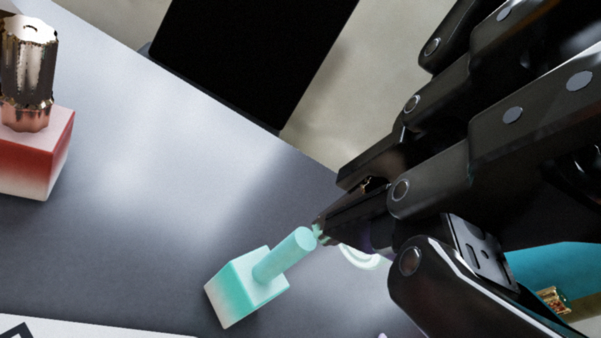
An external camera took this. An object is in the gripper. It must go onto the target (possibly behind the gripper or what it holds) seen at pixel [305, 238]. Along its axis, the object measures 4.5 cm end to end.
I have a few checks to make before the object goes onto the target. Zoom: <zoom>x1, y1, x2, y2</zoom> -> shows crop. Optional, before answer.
<zoom>270, 190, 370, 290</zoom>
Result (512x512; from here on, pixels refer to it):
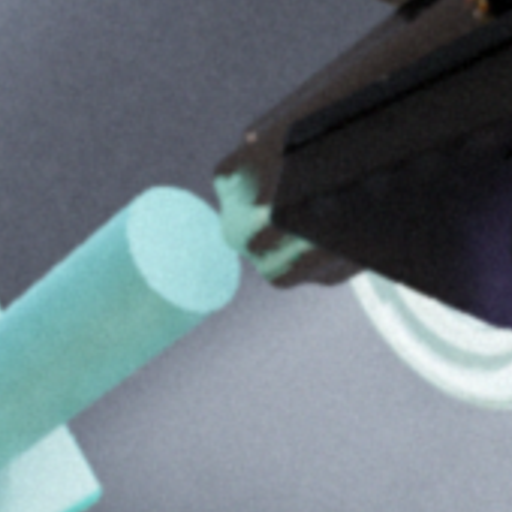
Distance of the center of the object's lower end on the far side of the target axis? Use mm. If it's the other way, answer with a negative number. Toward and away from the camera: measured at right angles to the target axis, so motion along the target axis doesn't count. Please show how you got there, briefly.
Leading end at (295, 202), target at (184, 248)
Gap along the axis ≈ 8.2 mm
Pushed straight on, it lands at (239, 245)
Its miss has a component of 46.0 px away from the camera
Scale that way ≈ 7.91 px/mm
Offset = 46.0 / 7.91 = 5.8 mm
So: 5.8
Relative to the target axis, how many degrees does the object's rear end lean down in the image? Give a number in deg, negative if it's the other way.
2
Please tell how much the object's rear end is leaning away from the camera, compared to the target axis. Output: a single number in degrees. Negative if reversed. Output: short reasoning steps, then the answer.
If it were straight, the object would be seen about 49° from end-on
It's seen about 28° from end-on
Its rear end leans 49 - 28 = 21° toward the camera, so its leading end points away from the camera
So: -21
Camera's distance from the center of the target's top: 14.7 cm
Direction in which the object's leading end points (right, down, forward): [-0.33, 0.41, 0.85]
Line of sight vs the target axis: 45°
